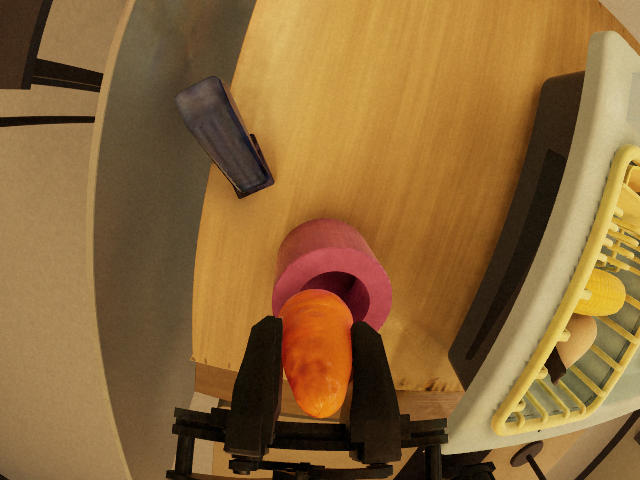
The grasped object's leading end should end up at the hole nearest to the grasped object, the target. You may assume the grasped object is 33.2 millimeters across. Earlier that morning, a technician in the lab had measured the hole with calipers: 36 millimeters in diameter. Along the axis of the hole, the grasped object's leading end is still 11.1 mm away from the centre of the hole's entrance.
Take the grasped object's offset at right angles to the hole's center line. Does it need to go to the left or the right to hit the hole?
right

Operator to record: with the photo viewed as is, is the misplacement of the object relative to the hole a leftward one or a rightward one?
Leftward

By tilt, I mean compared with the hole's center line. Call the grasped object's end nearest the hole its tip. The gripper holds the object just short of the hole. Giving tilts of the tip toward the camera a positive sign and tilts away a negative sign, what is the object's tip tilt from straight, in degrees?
-4°

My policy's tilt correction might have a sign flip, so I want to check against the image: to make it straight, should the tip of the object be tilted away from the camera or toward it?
The tip should be tilted toward the camera.

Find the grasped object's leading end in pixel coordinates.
(314, 319)

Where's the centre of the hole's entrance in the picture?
(333, 305)

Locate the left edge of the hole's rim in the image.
(296, 311)

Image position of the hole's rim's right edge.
(369, 298)

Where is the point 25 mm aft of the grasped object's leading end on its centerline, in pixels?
(316, 350)

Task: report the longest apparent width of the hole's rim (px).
74

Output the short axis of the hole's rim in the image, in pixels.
63

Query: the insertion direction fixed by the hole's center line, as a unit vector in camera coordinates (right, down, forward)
[-0.08, -0.32, 0.94]

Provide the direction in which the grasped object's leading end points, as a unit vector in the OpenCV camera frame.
[-0.05, -0.25, 0.97]

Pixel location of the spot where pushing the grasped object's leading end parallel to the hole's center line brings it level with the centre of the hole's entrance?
(313, 307)

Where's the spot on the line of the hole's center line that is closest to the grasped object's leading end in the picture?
(336, 317)
